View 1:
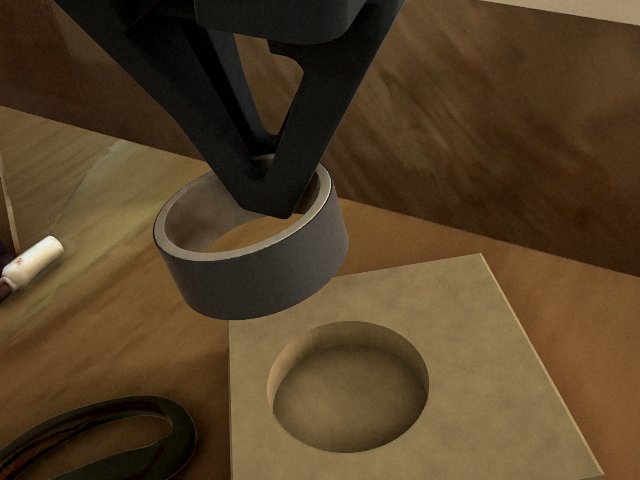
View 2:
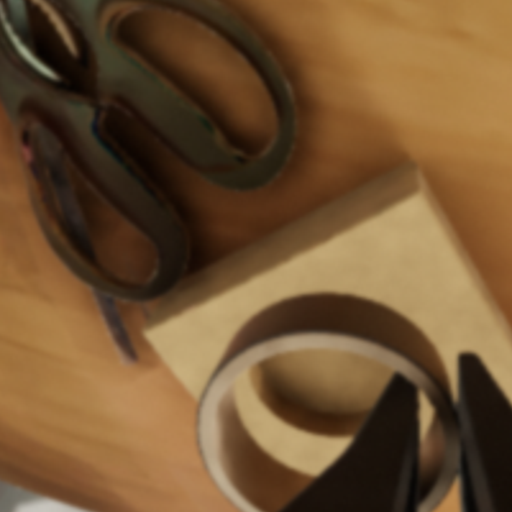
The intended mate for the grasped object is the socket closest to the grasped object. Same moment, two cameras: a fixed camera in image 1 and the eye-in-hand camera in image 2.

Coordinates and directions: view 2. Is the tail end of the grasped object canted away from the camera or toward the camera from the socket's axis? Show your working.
If it were straight, the grasped object would be seen about 38° from end-on
It's seen about 30° from end-on
Its tail end leans 38 - 30 = 8° toward the camera, so its leading end points away from the camera
Final answer: toward

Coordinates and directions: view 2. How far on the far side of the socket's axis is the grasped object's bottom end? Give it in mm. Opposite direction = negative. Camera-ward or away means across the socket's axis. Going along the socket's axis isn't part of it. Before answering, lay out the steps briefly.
View 2: leading end at (333, 399), socket at (333, 373)
View 1: leading end at (263, 258), socket at (347, 380)
Let g be the gap along the axis, d the offset away from view 2's camera, and s the offset to the right in view 2
s ≈ 0.4 mm
In view 2 it looks 5.1 mm out along the axis: 0.59 g + 0.81 d = 5.1
In view 1 it looks 32.1 mm out along the axis: 0.62 g - 0.39 d + 0.68 s = 32.1
Solving: g = 37.9 mm, d = -21.3 mm
Final answer: -21.3

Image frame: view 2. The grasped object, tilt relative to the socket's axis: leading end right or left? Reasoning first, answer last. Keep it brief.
Leading end at (333, 399)
10 mm back along its center line: (330, 426)
If it were straight, that would be at (331, 432)
The difference has a component of 1.8 px left
At about 5.69 px/mm, that's 1.8 / 5.69 = 0.3 mm
Its tail end leans asin(0.3 / 10) = 2° that way, so its leading end points right
Final answer: right
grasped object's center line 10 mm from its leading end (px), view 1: (251, 227)
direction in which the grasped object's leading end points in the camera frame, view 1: [0.24, 0.78, 0.58]
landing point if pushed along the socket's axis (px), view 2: (340, 304)
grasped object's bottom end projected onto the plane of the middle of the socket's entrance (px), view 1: (283, 356)

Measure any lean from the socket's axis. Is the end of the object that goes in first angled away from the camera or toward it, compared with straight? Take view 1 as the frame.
toward

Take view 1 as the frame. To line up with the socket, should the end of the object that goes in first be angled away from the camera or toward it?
away
